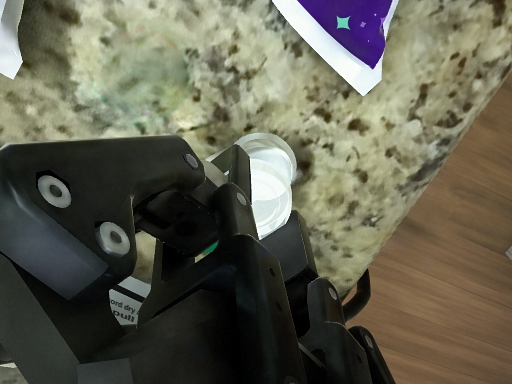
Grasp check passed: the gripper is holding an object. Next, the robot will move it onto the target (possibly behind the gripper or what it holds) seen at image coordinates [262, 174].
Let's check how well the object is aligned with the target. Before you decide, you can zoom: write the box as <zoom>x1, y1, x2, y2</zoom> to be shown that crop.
<zoom>140, 120, 300, 280</zoom>
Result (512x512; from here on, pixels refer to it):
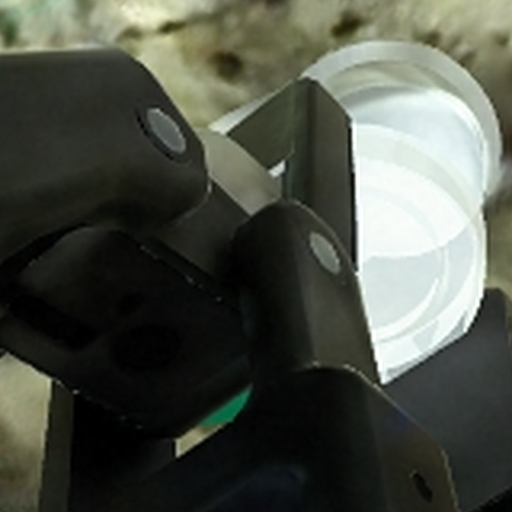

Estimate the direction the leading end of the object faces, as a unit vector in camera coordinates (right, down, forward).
[0.02, -0.51, 0.86]

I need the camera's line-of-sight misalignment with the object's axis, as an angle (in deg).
31

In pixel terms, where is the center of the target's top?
[390, 173]

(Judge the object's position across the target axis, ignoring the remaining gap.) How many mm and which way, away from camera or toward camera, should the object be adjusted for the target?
2.2 mm away from the camera.

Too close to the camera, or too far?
Too close.

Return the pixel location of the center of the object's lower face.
[351, 243]

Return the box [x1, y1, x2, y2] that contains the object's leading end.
[218, 122, 485, 353]

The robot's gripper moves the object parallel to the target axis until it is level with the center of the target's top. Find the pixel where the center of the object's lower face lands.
[345, 163]

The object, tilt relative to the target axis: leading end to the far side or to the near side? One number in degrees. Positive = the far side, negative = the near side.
-2

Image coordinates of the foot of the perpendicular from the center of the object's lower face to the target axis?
[401, 254]

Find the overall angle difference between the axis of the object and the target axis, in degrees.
5
